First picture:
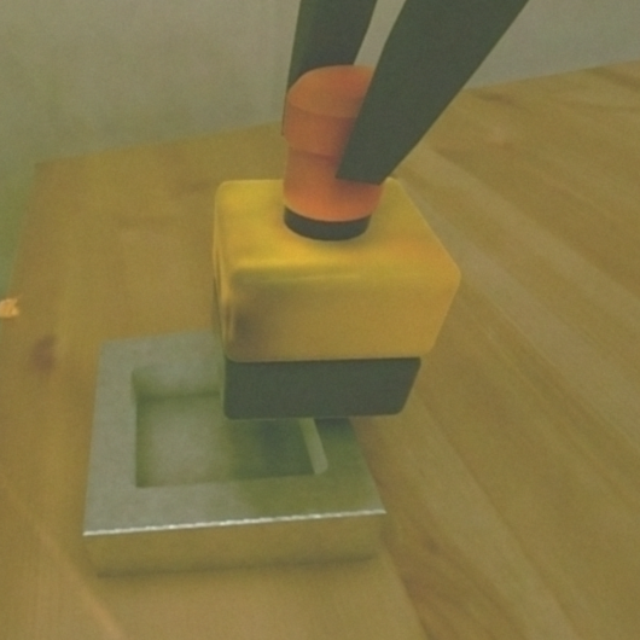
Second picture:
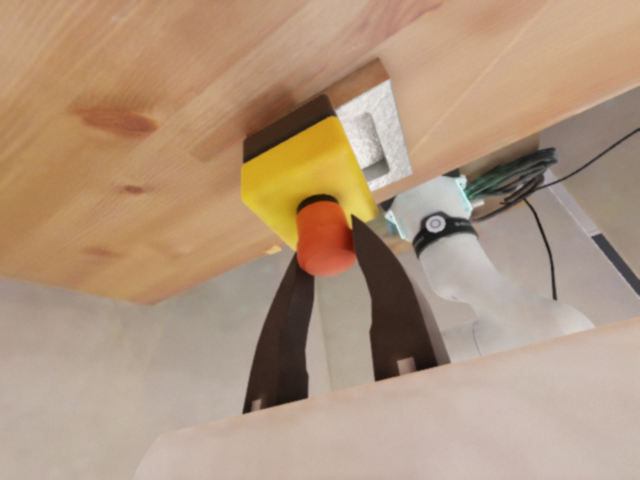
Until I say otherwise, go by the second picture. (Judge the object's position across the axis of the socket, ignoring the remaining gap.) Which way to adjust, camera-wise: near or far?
Far.
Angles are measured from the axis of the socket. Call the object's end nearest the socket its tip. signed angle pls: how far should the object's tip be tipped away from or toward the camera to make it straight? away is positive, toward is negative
-4°
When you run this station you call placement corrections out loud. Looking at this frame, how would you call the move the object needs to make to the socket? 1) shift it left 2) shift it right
2
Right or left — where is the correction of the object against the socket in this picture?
Right
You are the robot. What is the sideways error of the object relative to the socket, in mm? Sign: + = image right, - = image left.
-28 mm
